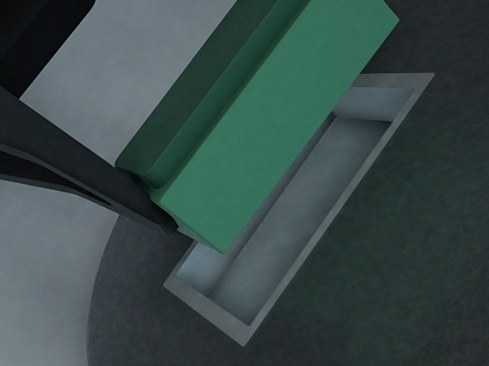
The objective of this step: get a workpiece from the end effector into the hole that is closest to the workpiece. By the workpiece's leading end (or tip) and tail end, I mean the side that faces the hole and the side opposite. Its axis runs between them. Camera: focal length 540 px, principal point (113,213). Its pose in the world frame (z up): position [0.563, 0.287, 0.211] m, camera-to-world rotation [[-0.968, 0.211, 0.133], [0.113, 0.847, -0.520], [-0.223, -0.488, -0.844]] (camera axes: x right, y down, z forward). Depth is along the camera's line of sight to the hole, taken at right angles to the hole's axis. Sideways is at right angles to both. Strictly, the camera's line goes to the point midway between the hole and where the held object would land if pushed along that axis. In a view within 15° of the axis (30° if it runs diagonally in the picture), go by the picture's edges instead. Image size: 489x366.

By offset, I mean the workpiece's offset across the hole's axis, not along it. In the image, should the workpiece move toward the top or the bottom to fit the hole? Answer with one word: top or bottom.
bottom
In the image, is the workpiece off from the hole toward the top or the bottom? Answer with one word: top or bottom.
top
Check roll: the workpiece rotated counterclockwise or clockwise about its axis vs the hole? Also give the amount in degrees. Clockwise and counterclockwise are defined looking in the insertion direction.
Clockwise, 1.4°
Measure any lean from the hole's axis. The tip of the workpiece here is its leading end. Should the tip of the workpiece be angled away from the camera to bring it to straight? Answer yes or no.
yes
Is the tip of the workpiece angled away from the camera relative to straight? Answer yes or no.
no
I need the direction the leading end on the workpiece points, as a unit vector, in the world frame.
[-0.57, 0.41, -0.71]
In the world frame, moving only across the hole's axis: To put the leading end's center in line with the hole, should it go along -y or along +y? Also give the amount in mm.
+y, 2.2 mm
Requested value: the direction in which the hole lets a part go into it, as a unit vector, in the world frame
[-0.53, 0.32, -0.79]
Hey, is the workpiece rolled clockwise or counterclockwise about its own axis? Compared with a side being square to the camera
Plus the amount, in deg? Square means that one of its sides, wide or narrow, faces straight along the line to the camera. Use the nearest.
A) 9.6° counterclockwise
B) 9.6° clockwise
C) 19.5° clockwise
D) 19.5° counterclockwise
D
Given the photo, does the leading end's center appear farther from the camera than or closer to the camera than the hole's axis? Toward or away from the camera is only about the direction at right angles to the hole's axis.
Closer
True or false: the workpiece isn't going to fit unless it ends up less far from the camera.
False
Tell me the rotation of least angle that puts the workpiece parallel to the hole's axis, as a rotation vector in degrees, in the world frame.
[-6, -4, 2]
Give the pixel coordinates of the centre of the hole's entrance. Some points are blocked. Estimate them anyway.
(282,191)
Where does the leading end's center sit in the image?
(272,134)
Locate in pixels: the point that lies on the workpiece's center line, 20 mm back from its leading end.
(215,80)
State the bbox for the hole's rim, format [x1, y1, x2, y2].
[174, 86, 416, 326]
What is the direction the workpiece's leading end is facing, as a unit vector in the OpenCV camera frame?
[0.75, 0.58, 0.31]
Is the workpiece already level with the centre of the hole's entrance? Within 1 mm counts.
No
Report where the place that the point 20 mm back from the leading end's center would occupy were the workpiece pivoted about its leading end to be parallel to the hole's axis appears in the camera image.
(219,80)
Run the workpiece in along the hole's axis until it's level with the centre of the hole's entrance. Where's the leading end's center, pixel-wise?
(308,170)
